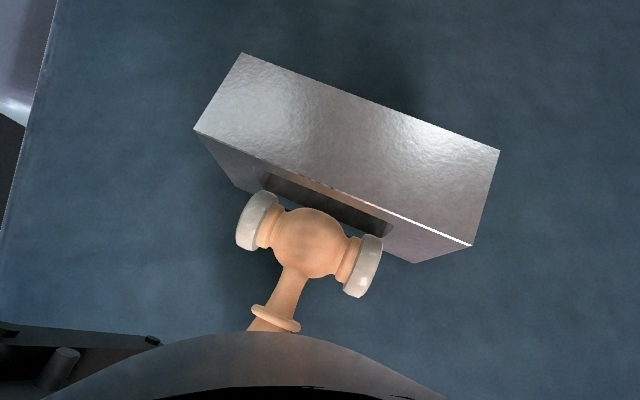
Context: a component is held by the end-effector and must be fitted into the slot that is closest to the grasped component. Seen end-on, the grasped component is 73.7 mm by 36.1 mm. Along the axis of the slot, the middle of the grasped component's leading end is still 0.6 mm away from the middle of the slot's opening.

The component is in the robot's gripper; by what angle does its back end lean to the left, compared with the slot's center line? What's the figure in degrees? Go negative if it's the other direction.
-0.6

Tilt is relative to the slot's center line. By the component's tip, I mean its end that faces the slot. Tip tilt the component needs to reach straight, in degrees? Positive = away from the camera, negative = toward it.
-2.7°

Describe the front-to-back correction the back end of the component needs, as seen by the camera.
Leaning away from the camera

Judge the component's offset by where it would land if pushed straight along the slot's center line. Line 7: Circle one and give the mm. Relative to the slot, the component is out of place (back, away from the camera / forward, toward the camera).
Back, away from the camera, 13 mm

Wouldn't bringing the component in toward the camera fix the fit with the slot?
Yes

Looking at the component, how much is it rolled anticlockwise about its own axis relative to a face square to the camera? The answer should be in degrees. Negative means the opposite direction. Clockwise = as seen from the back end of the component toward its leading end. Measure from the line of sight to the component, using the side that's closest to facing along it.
3.5
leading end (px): [321, 212]
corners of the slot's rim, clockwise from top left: [249, 163], [397, 225], [381, 239], [262, 188]
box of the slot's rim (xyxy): [249, 163, 397, 239]
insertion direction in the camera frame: [0.40, -0.87, 0.27]
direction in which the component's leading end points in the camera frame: [0.39, -0.87, 0.32]
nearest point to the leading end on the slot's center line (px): [320, 205]
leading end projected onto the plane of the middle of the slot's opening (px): [322, 211]
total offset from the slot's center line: 13 mm
